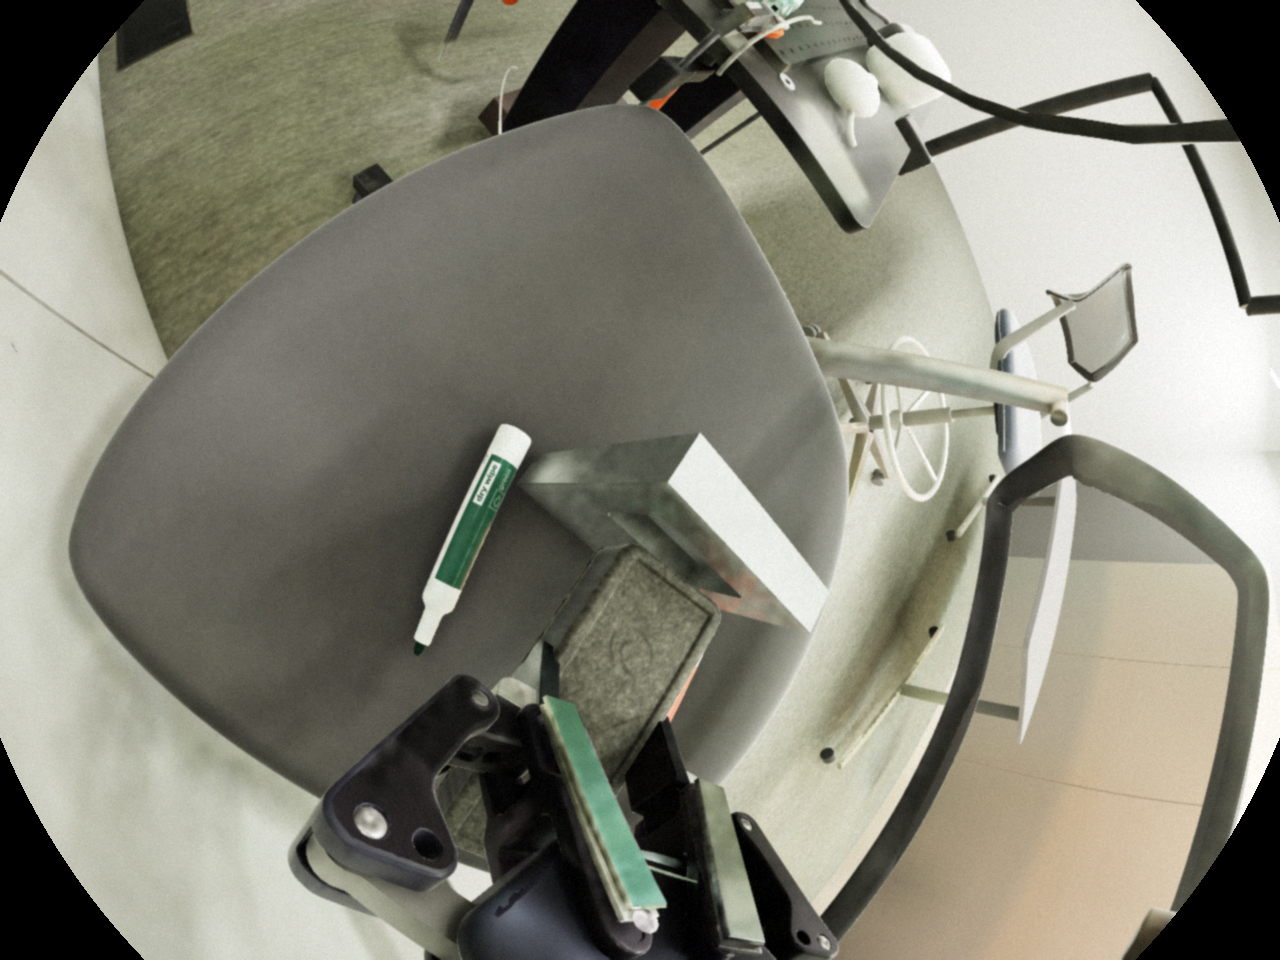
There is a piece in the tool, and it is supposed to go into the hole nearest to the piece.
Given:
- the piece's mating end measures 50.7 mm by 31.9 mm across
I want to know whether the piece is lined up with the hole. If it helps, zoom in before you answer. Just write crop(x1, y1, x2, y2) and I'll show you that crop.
crop(520, 480, 790, 750)
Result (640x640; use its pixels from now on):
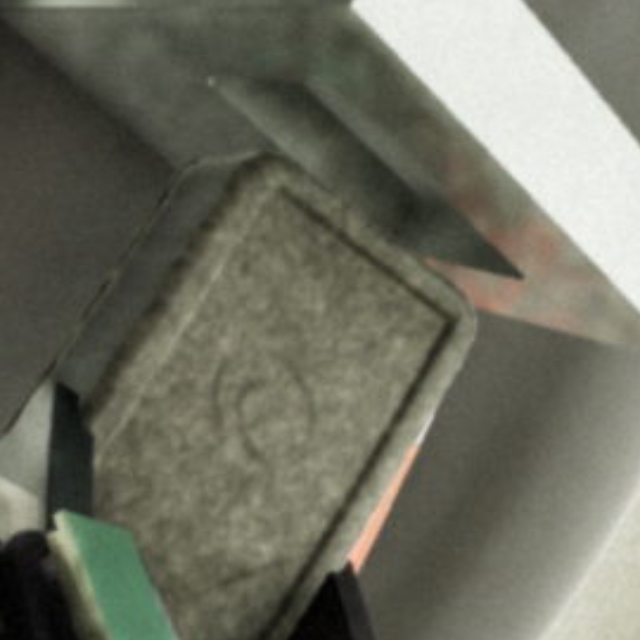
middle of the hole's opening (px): (366, 180)
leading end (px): (339, 224)
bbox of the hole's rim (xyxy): [198, 73, 533, 284]
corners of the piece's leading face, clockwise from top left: (200, 149), (281, 141), (485, 300), (383, 288)
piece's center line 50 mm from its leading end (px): (178, 485)
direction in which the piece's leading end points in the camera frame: [0.51, -0.77, 0.39]
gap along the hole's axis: 8 mm
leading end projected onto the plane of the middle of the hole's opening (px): (365, 182)
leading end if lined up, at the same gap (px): (340, 222)
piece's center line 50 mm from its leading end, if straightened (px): (173, 481)

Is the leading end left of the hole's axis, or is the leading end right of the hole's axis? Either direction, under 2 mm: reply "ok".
ok

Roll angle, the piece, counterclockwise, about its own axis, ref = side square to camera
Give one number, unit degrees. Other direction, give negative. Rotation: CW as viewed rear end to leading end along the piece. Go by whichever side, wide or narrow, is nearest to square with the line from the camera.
-25

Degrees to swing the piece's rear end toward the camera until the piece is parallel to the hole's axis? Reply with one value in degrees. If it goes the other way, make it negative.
-2

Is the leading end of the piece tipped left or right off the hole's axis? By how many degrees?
left, 1°

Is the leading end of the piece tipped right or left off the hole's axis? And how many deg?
left, 1°

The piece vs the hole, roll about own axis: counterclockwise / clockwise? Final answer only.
counterclockwise
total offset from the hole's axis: 2 mm
